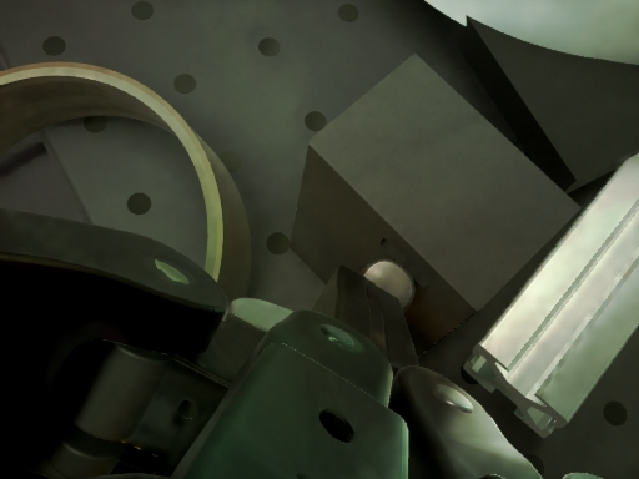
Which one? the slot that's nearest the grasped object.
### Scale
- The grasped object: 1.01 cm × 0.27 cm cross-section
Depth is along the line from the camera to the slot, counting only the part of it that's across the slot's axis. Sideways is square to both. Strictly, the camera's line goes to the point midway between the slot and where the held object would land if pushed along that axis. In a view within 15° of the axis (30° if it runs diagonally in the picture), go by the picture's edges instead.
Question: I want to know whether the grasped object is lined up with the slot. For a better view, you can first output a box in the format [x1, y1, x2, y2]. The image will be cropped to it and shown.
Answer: [350, 180, 480, 310]
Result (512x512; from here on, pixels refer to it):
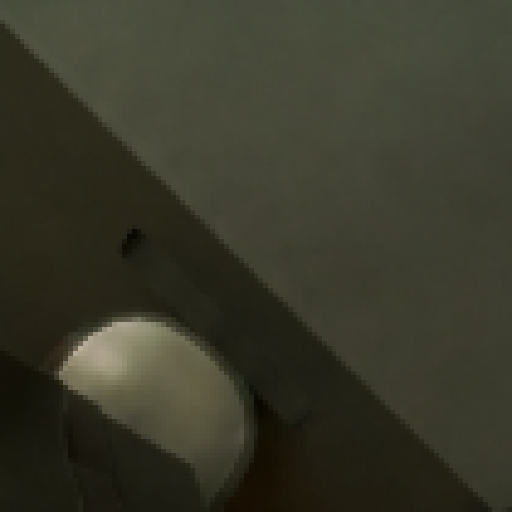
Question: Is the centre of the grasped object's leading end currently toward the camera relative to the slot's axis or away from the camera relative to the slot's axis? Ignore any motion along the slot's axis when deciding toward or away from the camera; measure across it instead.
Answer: Toward
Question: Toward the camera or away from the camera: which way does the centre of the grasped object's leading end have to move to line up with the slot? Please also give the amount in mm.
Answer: Away, 2 mm
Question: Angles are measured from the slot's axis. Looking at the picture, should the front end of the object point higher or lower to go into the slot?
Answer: lower
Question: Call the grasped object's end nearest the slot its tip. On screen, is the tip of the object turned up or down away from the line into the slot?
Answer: up
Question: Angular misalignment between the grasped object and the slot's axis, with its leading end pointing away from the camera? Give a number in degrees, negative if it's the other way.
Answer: 0
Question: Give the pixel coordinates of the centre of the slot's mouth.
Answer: [215, 328]
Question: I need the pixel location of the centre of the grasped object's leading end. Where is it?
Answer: [200, 344]
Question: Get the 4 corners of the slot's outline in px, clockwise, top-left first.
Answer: [134, 223], [318, 407], [295, 432], [117, 253]
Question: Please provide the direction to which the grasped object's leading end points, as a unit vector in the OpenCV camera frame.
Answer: [0.59, -0.75, 0.30]
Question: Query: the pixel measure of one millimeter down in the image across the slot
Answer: 21.8
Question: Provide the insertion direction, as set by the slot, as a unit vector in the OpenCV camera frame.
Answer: [0.72, -0.63, 0.29]
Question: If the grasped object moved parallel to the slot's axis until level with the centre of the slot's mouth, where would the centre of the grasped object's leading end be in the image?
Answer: [225, 320]
